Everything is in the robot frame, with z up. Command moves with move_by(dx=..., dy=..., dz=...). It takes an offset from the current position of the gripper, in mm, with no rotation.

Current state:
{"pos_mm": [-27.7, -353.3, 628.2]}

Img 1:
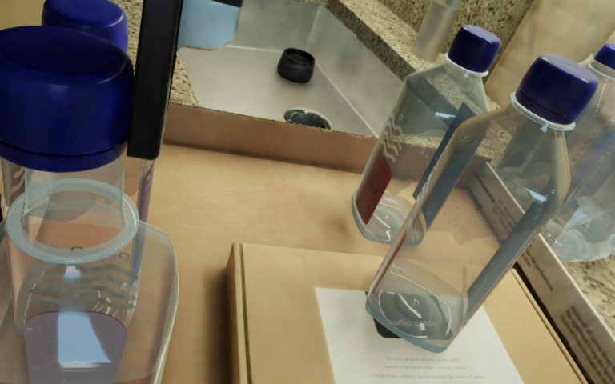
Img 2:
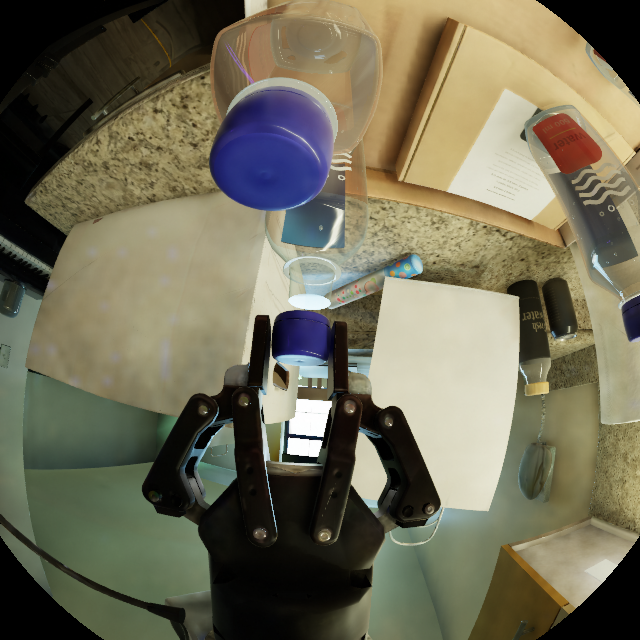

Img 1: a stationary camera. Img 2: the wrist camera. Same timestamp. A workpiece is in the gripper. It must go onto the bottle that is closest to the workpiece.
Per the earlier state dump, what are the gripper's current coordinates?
[-27.7, -353.3, 628.2]
